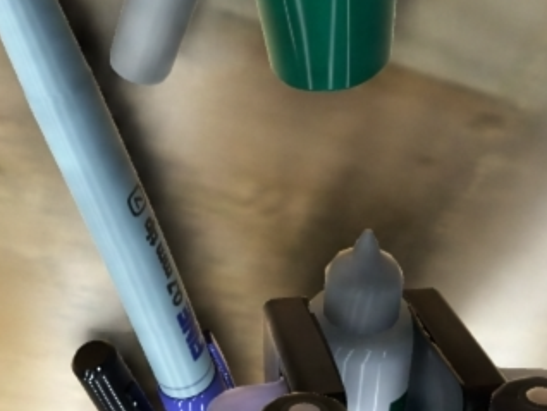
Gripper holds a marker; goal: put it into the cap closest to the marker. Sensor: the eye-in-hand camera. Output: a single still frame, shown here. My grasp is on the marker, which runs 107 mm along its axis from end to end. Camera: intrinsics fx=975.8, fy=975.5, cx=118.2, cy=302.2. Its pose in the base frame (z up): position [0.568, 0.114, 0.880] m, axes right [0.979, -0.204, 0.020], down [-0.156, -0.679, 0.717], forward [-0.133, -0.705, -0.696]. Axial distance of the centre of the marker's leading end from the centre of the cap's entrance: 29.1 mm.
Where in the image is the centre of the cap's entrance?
[329, 57]
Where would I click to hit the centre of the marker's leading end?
[368, 230]
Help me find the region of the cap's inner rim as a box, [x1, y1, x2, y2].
[276, 28, 385, 88]
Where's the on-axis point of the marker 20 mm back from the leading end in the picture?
[356, 335]
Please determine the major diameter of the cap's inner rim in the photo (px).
109
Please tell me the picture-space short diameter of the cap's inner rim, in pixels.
60
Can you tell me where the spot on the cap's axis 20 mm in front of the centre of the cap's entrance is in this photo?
[336, 175]
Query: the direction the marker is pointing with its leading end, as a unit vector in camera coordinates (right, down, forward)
[-0.06, -0.81, -0.59]
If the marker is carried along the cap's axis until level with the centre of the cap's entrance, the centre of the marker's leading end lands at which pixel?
[363, 64]
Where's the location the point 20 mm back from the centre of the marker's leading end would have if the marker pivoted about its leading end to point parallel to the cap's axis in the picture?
[371, 319]
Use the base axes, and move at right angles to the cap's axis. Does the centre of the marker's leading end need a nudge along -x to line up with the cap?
Yes
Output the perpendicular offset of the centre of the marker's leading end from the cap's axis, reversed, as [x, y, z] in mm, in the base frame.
[-3.7, 0.0, -3.0]
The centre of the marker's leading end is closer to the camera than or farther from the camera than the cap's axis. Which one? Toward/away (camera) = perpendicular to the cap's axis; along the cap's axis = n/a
Closer
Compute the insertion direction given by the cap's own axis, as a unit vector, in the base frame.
[0.00, 1.00, 0.00]
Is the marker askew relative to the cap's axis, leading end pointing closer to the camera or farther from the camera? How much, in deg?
11 deg farther
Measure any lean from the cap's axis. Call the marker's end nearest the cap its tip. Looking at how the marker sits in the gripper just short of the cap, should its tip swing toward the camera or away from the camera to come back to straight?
Its tip should swing 11° toward the camera.
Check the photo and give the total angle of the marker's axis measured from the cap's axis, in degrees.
13
